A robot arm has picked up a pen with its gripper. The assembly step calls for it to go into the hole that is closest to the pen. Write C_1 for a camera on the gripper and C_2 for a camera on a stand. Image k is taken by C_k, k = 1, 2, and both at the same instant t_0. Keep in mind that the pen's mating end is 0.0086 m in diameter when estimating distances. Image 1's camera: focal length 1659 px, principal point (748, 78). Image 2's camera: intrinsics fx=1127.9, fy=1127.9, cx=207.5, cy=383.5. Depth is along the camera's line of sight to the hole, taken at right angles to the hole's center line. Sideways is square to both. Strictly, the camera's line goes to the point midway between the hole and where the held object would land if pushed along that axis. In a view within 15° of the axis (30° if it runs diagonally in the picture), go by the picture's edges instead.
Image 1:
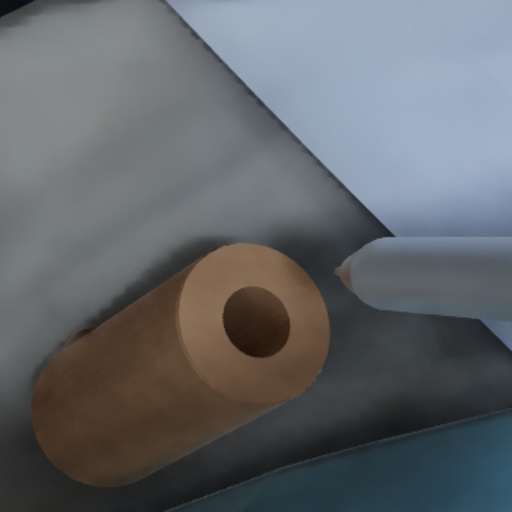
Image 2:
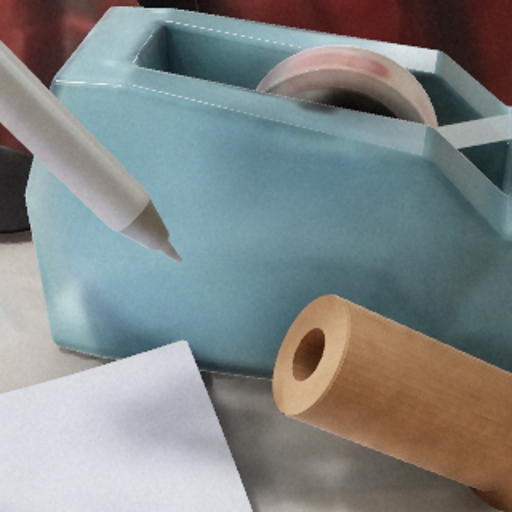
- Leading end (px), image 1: (337, 271)
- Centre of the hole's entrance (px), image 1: (256, 321)
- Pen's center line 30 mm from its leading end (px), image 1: (465, 277)
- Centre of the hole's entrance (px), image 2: (308, 354)
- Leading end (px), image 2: (180, 261)
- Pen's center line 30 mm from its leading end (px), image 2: (45, 126)
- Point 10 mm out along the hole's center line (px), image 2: (261, 335)
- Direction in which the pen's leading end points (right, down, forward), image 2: [0.68, 0.64, 0.36]
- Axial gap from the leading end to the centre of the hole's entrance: 31 mm
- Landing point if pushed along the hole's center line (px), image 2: (334, 328)
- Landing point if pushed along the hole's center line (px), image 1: (211, 346)

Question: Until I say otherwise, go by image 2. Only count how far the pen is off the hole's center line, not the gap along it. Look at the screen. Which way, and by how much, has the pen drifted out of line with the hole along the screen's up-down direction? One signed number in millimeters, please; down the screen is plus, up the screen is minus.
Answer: -6 mm

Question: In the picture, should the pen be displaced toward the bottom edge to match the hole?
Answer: Yes

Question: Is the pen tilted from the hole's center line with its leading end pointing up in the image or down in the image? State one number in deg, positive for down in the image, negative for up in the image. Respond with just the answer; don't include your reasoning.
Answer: +21

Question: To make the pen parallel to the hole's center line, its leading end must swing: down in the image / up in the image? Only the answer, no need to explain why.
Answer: Up

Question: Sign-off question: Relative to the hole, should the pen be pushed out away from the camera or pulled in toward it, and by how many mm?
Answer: Out away from the camera, 5 mm
